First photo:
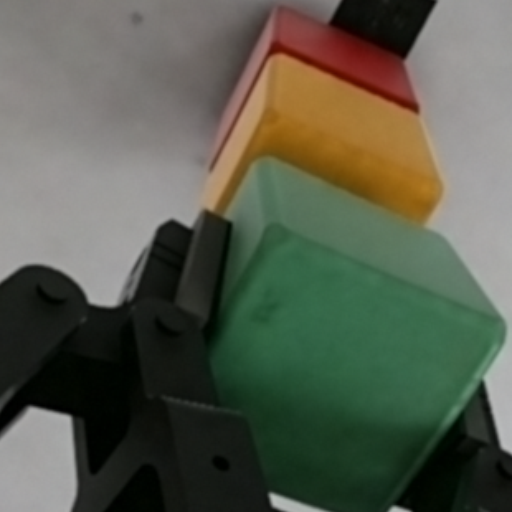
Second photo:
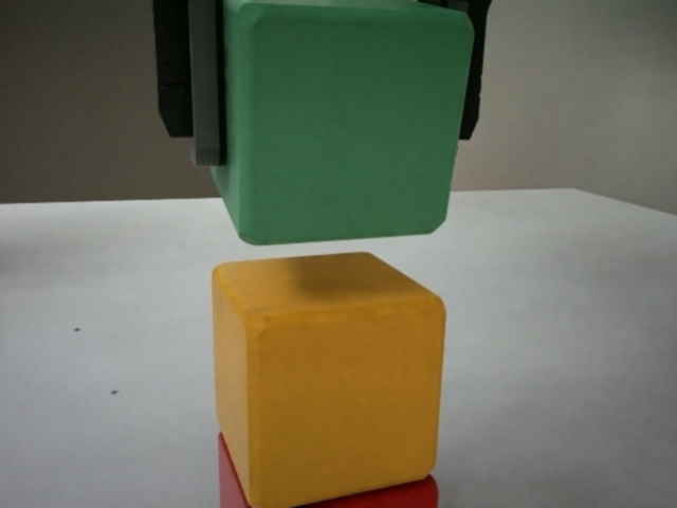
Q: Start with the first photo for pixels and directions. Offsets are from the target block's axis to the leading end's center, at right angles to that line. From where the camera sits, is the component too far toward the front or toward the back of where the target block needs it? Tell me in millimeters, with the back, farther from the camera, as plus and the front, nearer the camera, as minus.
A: +3.0 mm
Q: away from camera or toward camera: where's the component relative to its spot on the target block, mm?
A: away from camera, 3.0 mm
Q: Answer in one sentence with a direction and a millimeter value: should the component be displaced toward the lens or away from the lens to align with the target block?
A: It should be displaced 3.0 mm toward the lens.
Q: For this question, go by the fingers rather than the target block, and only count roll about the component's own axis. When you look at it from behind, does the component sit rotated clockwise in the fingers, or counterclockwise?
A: counterclockwise
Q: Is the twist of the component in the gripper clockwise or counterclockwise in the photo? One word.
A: counterclockwise
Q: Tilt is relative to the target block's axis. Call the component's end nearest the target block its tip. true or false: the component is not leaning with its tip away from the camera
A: false
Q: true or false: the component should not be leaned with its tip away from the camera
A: true
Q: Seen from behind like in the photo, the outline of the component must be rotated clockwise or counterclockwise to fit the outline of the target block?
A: counterclockwise
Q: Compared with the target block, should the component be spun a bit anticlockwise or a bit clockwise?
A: anticlockwise
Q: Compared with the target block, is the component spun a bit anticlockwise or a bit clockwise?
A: clockwise
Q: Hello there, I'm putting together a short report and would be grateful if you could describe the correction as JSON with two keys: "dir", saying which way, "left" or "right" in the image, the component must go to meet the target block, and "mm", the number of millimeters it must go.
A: {"dir": "right", "mm": 2.0}
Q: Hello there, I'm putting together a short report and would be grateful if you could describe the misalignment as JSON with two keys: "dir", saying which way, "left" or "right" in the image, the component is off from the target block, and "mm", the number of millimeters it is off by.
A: {"dir": "left", "mm": 2.0}
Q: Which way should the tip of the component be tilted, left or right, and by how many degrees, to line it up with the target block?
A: Right, 6 degrees
